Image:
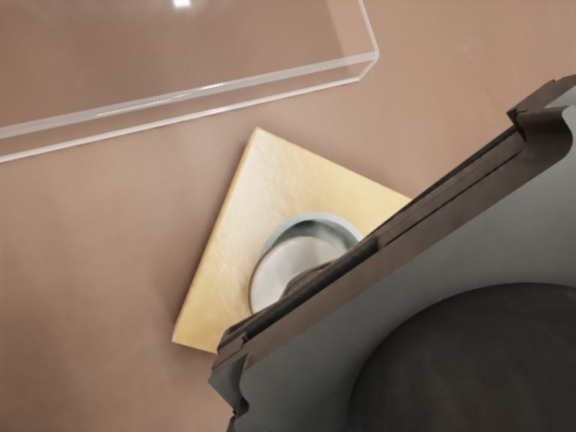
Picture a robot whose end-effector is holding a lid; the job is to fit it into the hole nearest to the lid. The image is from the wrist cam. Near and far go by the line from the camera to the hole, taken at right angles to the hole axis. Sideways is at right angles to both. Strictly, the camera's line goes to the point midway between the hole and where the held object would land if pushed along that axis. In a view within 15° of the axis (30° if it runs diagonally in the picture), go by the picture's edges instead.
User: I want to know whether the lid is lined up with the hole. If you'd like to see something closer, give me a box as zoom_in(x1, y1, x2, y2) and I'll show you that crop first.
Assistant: zoom_in(140, 172, 400, 432)
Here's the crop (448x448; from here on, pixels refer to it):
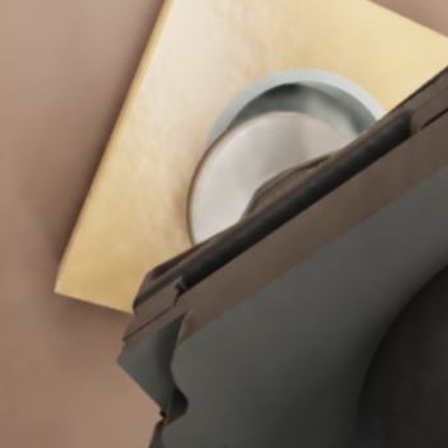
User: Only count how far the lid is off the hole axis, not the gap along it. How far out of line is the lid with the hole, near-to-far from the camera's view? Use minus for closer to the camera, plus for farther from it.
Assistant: -7.1 mm
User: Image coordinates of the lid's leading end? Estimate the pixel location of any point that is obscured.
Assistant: (281, 206)
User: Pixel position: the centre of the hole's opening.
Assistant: (307, 177)
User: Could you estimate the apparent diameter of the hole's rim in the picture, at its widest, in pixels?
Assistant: 195 px
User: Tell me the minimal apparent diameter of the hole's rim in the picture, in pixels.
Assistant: 179 px
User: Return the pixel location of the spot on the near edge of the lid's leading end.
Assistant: (192, 175)
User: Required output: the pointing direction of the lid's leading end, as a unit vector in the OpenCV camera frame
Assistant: [-0.28, 0.05, 0.96]
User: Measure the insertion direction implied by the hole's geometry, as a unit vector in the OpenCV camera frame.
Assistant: [-0.28, 0.07, 0.96]
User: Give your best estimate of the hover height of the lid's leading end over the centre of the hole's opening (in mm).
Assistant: 4.4 mm
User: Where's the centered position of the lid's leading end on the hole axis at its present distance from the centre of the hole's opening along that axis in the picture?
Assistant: (312, 178)
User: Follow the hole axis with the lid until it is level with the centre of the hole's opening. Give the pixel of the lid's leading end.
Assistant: (277, 204)
